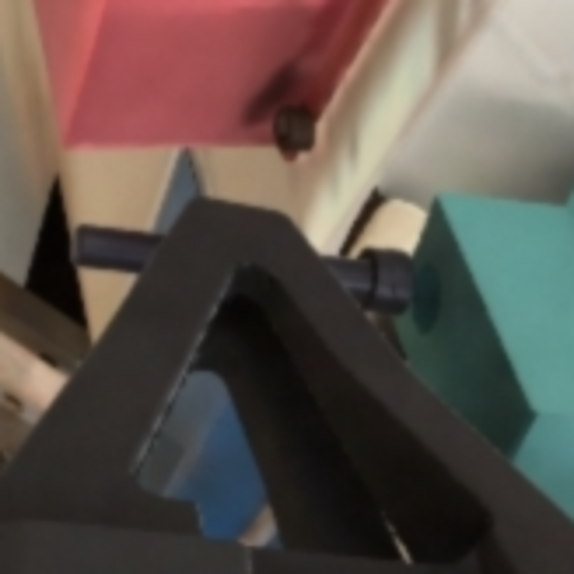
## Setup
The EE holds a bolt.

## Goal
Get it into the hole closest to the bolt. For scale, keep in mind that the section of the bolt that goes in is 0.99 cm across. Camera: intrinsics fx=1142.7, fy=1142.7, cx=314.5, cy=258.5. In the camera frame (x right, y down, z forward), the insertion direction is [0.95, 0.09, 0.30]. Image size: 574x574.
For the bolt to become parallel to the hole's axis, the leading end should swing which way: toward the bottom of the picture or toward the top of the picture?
Up
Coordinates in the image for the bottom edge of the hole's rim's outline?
(422, 335)
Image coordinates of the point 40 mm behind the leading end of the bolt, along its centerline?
(135, 252)
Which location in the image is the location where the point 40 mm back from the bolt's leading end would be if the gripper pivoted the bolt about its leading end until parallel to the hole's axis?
(130, 260)
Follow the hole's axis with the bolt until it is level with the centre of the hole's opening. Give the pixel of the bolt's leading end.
(424, 285)
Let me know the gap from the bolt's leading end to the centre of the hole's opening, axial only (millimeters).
4 mm
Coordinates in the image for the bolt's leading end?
(401, 283)
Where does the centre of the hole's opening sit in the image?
(425, 299)
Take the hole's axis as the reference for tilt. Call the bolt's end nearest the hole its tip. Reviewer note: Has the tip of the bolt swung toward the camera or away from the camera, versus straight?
The tip has swung 4° away from the camera.
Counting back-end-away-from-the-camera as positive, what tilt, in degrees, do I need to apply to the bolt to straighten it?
4 degrees
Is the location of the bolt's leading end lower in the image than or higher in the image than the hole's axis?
Higher
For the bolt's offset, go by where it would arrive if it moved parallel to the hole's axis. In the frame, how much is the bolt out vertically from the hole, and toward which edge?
2 mm, toward the top edge
